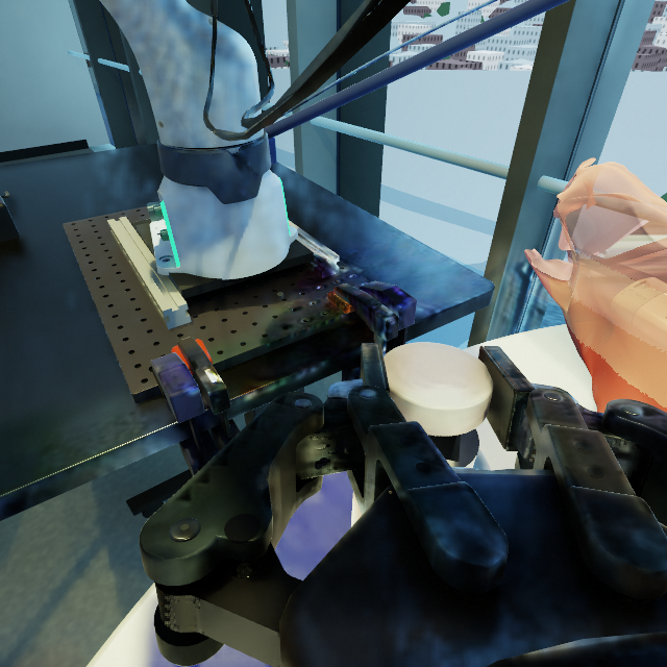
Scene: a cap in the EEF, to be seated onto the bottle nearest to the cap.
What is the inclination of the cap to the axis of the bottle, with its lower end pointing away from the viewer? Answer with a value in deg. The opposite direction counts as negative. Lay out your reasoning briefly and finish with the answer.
Lower end at (431, 398)
10 mm back along its center line: (434, 376)
If it were straight, that would be at (435, 378)
The difference has a component of 2.1 px away from the viewer
At about 1.89 px/mm, that's 2.1 / 1.89 = 1.1 mm
Its top leans asin(1.1 / 10) = 6° that way, so its lower end points toward the viewer
=> -6
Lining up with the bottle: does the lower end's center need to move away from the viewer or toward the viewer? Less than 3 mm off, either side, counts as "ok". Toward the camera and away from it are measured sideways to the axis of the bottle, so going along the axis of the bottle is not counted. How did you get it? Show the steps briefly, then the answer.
Lower end at (431, 398), bottle at (431, 433)
Gap along the axis ≈ 14.1 mm
Pushed straight on, it lands at (425, 423)
Its miss has a component of 7.5 px away from the viewer
Scale that way ≈ 1.98 px/mm
Offset = 7.5 / 1.98 = 3.8 mm
=> Toward
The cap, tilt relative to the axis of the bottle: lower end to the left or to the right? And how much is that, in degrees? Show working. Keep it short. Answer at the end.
Lower end at (431, 398)
10 mm back along its center line: (434, 376)
If it were straight, that would be at (435, 378)
The difference has a component of 0.7 px to the left
At about 2.92 px/mm, that's 0.7 / 2.92 = 0.2 mm
Its top leans asin(0.2 / 10) = 1° that way, so its lower end points to the right
=> Right, 1°
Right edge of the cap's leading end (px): (488, 410)
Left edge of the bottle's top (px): (386, 421)
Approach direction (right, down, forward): [-0.01, 0.79, 0.61]
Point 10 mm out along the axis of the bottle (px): (435, 415)
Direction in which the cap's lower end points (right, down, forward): [-0.02, 0.86, 0.51]
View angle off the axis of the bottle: 41°
